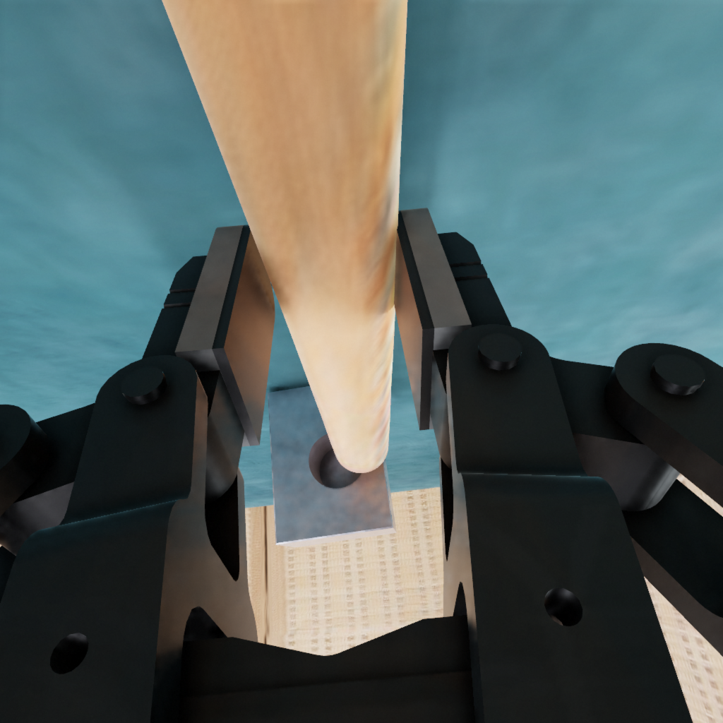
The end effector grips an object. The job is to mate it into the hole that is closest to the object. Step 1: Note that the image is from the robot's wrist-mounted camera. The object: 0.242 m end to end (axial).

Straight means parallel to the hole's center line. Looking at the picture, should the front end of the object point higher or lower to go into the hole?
higher
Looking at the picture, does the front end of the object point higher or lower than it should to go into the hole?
lower
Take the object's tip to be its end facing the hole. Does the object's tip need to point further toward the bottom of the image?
No
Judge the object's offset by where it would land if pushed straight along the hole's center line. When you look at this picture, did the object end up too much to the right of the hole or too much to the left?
right
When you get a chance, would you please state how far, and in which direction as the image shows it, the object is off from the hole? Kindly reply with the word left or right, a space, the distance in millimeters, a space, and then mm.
right 12.0 mm
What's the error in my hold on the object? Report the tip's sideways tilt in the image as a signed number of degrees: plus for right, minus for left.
-4°
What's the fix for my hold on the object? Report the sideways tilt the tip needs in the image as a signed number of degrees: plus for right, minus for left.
4°
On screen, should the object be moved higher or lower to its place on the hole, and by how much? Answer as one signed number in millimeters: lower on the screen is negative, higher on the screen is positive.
-5.3 mm
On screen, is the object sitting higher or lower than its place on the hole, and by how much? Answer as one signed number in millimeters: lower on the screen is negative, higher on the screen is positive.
+5.3 mm
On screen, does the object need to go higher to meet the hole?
No
